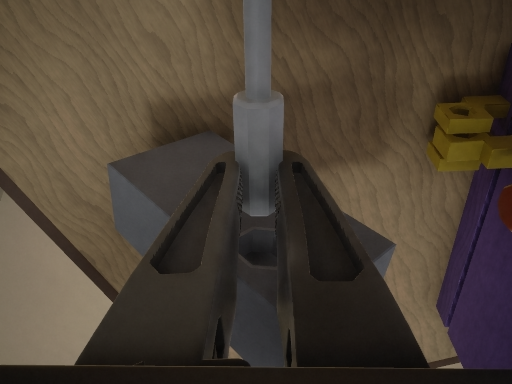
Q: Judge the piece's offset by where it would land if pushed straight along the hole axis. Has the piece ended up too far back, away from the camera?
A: No
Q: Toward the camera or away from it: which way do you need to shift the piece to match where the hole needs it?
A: Away
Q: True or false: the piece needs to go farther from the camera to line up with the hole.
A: True
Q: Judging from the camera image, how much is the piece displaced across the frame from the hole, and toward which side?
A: 2.9 mm toward the left
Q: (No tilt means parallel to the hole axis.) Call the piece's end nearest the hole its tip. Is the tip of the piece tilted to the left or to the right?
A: The tip is tilted to the right.
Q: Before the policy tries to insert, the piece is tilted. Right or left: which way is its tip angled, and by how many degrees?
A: Right, 6.3 degrees
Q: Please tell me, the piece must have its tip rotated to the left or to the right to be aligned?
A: To the left.
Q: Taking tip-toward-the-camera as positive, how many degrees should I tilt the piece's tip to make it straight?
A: -1.6 degrees
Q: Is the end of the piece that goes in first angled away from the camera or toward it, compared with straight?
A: toward
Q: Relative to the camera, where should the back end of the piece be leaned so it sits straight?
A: Toward the camera
